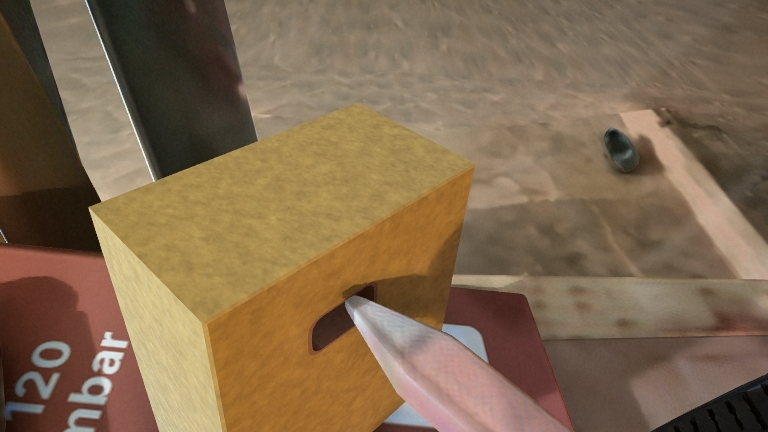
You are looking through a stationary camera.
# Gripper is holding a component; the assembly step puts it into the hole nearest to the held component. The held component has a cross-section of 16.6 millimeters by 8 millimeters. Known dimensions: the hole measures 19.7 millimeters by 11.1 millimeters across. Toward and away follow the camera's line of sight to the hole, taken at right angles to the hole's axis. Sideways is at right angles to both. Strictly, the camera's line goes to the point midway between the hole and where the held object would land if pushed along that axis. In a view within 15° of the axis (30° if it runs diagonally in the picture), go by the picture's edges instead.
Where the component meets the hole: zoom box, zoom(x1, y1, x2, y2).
zoom(250, 82, 600, 432)
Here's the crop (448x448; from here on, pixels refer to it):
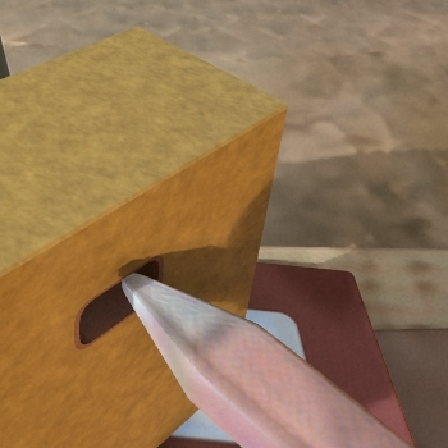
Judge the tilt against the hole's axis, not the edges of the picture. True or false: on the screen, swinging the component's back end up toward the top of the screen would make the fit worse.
False
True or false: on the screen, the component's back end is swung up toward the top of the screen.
False
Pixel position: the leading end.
(126, 278)
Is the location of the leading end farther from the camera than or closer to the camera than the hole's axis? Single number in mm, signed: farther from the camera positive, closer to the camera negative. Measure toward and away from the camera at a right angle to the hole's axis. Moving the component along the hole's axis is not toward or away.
-10.0
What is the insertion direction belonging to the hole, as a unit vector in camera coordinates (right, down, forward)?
[-0.72, -0.46, 0.52]
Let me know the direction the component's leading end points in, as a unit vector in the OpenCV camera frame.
[-0.73, -0.53, 0.43]
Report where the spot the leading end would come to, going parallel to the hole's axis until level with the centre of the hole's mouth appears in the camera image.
(112, 267)
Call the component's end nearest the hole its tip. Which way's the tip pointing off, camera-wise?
Toward the camera.
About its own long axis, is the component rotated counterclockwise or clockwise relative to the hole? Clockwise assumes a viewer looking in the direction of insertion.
Clockwise
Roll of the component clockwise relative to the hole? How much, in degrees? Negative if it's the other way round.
6
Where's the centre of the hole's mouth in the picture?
(120, 301)
